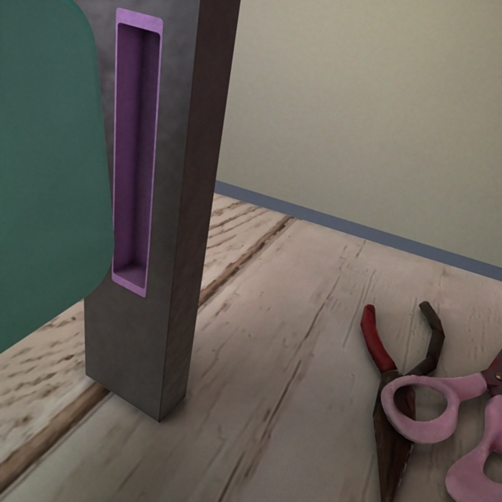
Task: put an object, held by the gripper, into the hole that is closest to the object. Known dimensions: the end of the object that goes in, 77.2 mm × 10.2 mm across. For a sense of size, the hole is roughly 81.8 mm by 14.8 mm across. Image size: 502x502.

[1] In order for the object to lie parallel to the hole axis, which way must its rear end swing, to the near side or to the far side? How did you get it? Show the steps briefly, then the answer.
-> If it were straight, the object would be seen about 50° from end-on
It's seen about 55° from end-on
Its rear end leans 55 - 50 = 5° to the far side, so its leading end points to the near side
Final answer: near side

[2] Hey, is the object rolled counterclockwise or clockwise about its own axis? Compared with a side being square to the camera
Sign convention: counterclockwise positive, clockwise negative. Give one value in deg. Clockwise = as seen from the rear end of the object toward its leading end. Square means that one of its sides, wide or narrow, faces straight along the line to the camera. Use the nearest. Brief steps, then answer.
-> Across its leading end, its midline runs from (79, 15) to (105, 251)
Square to the camera, that would run from (32, 23) to (146, 261)
So it's rolled about 32° clockwise
Final answer: -32

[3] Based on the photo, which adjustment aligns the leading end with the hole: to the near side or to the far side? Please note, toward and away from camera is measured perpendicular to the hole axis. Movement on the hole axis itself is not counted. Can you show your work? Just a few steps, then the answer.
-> Leading end at (94, 152), hole at (133, 173)
Gap along the axis ≈ 19.5 mm
Pushed straight in, it lands at (145, 138)
Its miss has a component of 23.5 px to the near side
Scale that way ≈ 2.41 px/mm
Offset = 23.5 / 2.41 = 9.8 mm
Final answer: far side

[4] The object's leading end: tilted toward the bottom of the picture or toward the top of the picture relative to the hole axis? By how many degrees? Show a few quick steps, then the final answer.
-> Leading end at (94, 152)
20 mm back along its center line: (25, 179)
If it were straight, that would be at (26, 170)
The difference has a component of 7.8 px toward the bottom of the picture
At about 4.69 px/mm, that's 7.8 / 4.69 = 1.7 mm
Its rear end leans asin(1.7 / 20) = 5° that way, so its leading end points toward the top of the picture
Final answer: up, 5 degrees

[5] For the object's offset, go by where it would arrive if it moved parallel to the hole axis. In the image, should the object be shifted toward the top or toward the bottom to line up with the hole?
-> Toward the bottom

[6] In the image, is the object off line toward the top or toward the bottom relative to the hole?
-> Toward the top

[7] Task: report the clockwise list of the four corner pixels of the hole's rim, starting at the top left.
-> (117, 21), (161, 33), (145, 290), (113, 273)

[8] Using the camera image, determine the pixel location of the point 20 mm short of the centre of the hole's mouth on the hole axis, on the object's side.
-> (82, 191)

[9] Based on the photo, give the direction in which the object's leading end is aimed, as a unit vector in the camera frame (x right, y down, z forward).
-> [0.54, -0.46, 0.70]

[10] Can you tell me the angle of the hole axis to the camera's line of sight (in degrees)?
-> 46 degrees
